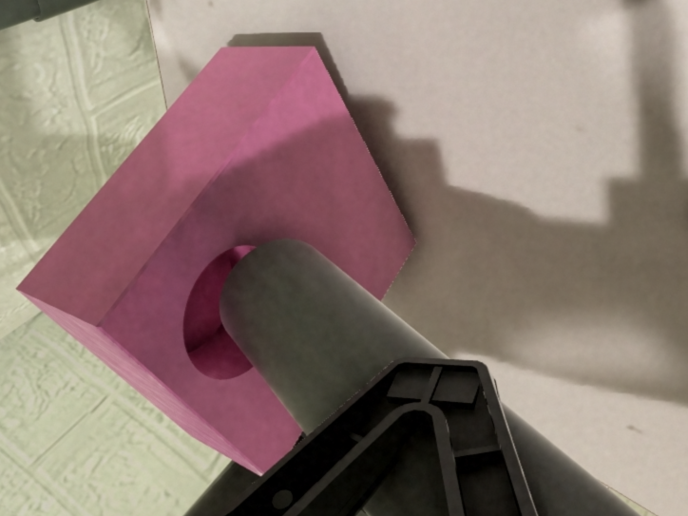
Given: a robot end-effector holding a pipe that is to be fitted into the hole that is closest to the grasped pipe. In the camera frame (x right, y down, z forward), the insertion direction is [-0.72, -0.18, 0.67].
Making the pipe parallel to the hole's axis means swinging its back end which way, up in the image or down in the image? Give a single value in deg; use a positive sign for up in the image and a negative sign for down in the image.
+17
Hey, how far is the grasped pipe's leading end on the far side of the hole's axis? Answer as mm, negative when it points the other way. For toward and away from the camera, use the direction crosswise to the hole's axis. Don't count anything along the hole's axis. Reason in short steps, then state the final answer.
Leading end at (275, 294), hole at (237, 313)
Gap along the axis ≈ 6.4 mm
Pushed straight in, it lands at (254, 287)
Its miss has a component of 8.5 px away from the camera
Scale that way ≈ 3.11 px/mm
Offset = 8.5 / 3.11 = 2.7 mm
So: +2.7
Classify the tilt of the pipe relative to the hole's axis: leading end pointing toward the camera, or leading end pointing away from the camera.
Away
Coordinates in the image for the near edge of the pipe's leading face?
(228, 272)
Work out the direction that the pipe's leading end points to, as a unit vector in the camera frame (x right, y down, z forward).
[-0.44, -0.38, 0.81]
